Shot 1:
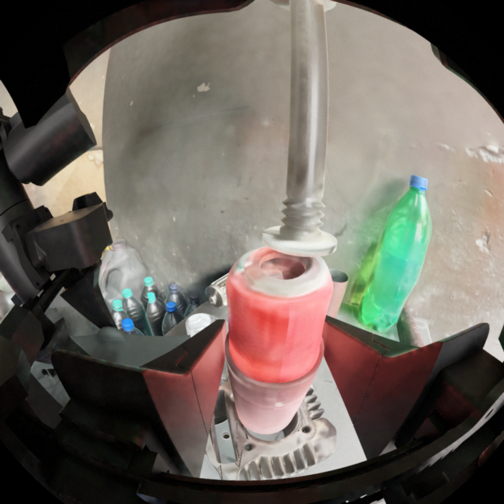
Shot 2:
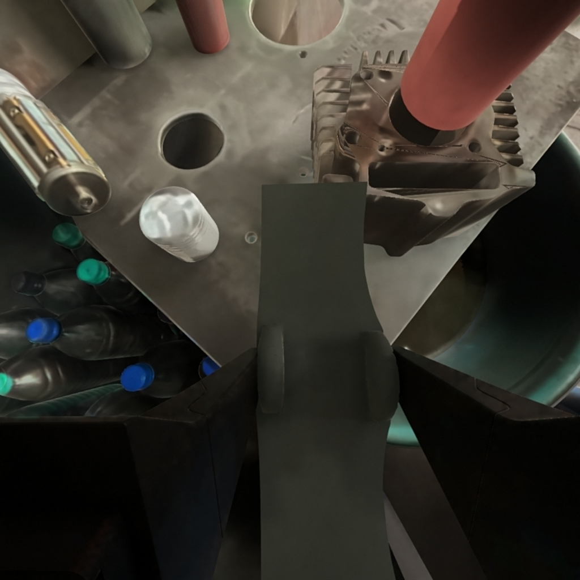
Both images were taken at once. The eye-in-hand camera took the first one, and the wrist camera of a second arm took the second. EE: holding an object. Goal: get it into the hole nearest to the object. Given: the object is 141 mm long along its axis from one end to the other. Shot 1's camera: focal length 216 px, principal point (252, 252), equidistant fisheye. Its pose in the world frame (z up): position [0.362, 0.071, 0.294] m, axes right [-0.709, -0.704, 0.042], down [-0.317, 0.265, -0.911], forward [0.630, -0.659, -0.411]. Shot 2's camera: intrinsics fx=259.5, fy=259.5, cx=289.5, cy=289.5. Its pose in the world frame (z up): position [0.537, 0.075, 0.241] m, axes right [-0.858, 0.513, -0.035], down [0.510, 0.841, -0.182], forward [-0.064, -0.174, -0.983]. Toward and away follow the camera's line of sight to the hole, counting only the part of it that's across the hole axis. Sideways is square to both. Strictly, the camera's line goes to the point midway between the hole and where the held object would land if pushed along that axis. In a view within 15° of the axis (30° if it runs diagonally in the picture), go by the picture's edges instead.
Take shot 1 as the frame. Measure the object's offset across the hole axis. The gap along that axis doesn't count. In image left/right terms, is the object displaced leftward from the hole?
Yes
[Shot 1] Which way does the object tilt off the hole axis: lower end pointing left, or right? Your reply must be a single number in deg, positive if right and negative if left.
1.1
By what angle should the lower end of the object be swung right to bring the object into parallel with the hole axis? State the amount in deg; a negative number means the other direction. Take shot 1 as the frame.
-1.1
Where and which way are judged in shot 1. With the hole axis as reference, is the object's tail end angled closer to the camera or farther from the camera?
Closer
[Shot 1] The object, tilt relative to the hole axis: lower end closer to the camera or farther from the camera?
Farther
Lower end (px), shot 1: (265, 408)
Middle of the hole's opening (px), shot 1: (270, 416)
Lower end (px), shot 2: (443, 90)
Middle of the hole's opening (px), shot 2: (429, 110)
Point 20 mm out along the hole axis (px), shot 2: (447, 78)
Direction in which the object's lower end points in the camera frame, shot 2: [-0.05, 0.12, 0.99]
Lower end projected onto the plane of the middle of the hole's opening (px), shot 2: (426, 118)
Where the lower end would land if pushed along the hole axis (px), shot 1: (263, 416)
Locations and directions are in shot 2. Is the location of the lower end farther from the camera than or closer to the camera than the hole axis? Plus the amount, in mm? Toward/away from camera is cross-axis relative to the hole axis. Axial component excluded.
6 mm closer
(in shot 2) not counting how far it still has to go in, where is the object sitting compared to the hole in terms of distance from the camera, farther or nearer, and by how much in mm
nearer, 6 mm
